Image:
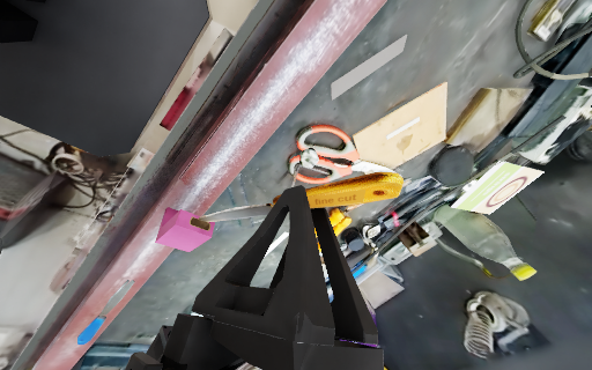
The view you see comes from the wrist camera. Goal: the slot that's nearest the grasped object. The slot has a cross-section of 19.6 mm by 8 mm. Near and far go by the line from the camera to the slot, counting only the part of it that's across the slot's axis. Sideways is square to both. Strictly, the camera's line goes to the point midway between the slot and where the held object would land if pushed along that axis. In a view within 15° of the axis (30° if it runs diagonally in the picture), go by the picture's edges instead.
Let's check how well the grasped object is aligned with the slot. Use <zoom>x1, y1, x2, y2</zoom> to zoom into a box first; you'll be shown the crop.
<zoom>130, 130, 250, 250</zoom>
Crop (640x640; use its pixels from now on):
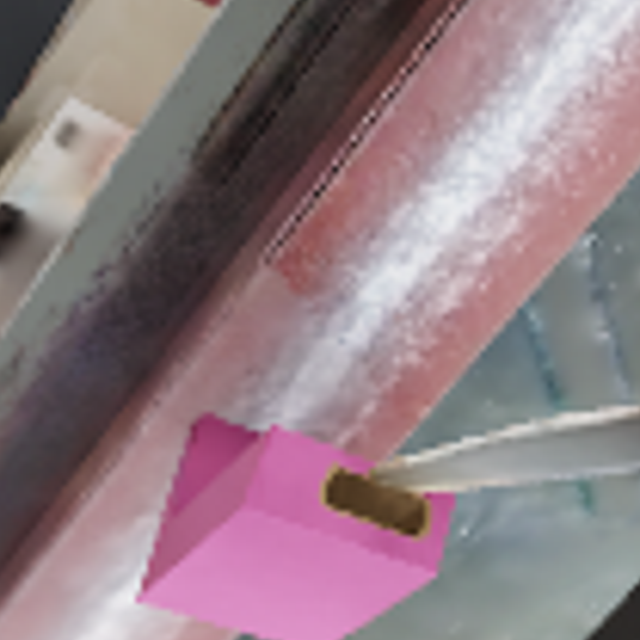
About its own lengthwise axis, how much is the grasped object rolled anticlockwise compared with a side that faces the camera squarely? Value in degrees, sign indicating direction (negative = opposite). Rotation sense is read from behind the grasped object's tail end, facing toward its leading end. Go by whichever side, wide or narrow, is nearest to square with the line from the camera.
-33
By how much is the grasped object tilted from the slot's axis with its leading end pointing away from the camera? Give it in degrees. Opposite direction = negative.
10
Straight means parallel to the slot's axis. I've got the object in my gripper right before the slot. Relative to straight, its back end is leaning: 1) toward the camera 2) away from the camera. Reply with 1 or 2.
1
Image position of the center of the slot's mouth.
(377, 503)
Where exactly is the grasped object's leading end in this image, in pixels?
(380, 480)
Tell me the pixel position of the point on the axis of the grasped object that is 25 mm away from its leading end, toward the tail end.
(451, 469)
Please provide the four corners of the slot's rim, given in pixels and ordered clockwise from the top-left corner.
(333, 466), (430, 503), (420, 539), (321, 503)
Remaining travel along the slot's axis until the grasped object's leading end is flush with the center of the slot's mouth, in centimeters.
0.26 cm
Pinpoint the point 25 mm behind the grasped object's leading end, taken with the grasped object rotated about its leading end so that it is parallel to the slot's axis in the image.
(448, 426)
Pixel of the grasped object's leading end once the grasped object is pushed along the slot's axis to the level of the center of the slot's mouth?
(373, 485)
